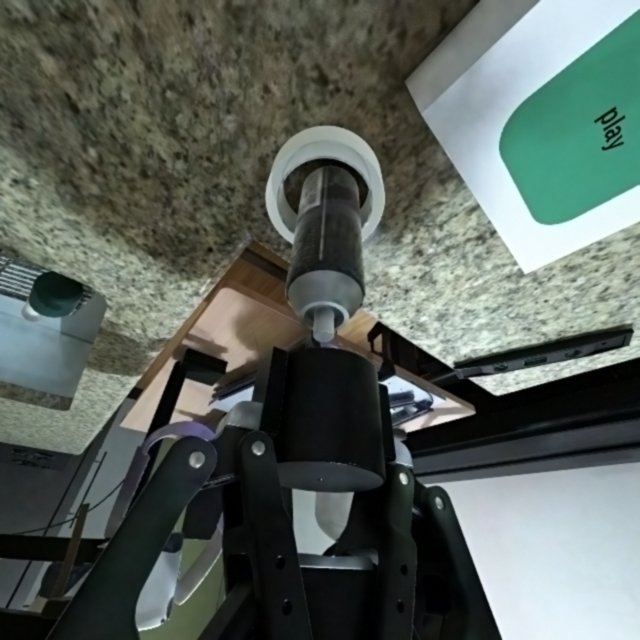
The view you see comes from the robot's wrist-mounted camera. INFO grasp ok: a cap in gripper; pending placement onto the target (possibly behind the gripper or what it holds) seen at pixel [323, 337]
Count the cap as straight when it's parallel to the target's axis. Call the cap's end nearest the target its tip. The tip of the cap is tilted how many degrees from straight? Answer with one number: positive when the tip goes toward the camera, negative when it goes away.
-3.2°

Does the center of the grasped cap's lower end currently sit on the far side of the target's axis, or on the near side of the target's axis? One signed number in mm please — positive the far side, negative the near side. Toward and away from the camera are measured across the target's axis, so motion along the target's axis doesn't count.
-3

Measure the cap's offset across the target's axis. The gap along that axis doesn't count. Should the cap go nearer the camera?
No
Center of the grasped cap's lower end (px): (325, 376)
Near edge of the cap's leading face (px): (327, 346)
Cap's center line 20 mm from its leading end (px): (323, 415)
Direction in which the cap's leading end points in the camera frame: [0.06, -0.75, 0.66]
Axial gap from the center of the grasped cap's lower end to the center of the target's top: 26 mm
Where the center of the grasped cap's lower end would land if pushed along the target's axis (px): (327, 334)
